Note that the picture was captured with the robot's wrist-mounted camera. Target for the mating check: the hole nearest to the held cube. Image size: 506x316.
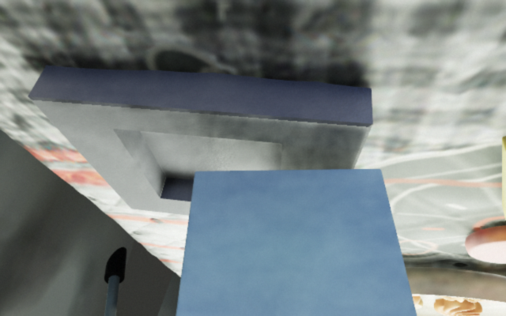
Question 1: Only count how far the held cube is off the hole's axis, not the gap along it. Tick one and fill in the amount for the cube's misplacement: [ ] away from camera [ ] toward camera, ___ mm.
Toward camera, 5.8 mm
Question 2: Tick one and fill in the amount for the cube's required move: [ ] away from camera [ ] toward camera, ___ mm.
Away from camera, 5.8 mm
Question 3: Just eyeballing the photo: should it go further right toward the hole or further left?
It should go further left.
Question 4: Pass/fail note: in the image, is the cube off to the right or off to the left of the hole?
Off to the right
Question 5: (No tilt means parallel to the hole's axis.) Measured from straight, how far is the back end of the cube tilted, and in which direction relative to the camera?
7°, toward the camera
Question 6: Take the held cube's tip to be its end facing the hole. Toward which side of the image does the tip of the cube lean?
Left
